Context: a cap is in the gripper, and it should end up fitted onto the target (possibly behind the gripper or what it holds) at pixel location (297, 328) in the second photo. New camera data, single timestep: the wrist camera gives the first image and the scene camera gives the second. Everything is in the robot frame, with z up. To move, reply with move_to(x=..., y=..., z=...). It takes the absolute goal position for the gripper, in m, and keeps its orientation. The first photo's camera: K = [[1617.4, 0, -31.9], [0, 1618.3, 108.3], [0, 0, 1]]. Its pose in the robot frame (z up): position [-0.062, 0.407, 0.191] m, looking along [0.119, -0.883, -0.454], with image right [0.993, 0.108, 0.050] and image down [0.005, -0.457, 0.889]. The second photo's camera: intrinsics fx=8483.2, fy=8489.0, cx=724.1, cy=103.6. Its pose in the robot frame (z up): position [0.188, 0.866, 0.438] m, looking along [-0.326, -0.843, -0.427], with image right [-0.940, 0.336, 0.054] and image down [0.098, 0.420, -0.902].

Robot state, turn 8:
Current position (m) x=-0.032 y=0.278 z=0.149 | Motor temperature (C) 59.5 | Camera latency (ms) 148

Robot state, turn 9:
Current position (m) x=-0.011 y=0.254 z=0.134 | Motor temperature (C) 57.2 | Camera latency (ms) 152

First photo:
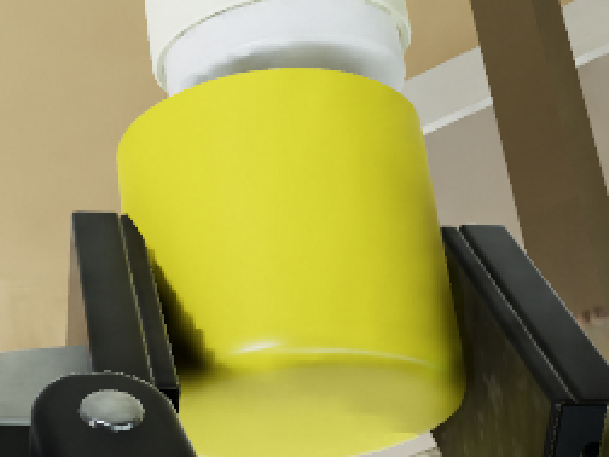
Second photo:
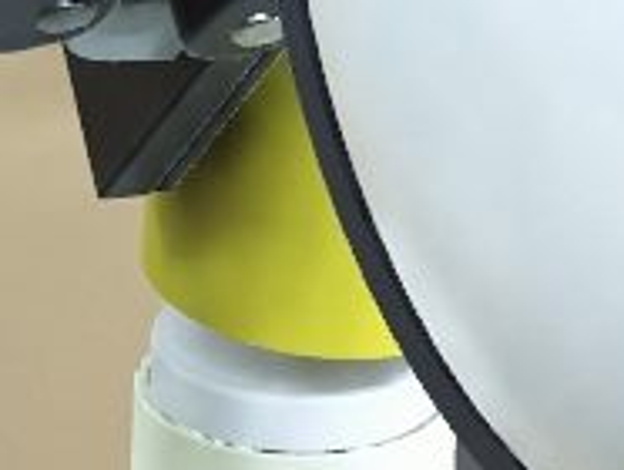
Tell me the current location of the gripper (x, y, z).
x=-0.011 y=0.254 z=0.134

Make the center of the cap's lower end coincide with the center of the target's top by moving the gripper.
move_to(x=-0.008, y=0.255, z=0.129)

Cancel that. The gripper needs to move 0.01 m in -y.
move_to(x=-0.011, y=0.244, z=0.134)
